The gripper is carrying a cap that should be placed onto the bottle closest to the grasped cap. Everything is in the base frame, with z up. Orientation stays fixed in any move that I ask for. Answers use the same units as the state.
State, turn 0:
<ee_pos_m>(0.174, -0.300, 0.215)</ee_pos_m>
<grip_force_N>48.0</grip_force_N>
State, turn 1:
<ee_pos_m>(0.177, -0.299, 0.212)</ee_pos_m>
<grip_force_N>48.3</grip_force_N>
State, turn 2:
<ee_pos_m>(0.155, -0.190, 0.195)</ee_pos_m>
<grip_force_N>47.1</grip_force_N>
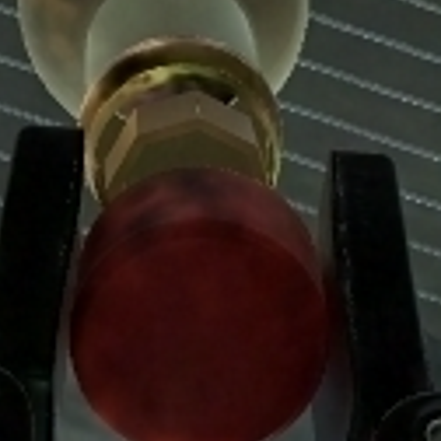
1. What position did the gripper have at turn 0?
(0.174, -0.300, 0.215)
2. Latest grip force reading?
47.1 N
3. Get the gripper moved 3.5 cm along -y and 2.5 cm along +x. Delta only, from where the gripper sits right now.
(0.025, -0.035, 0.000)
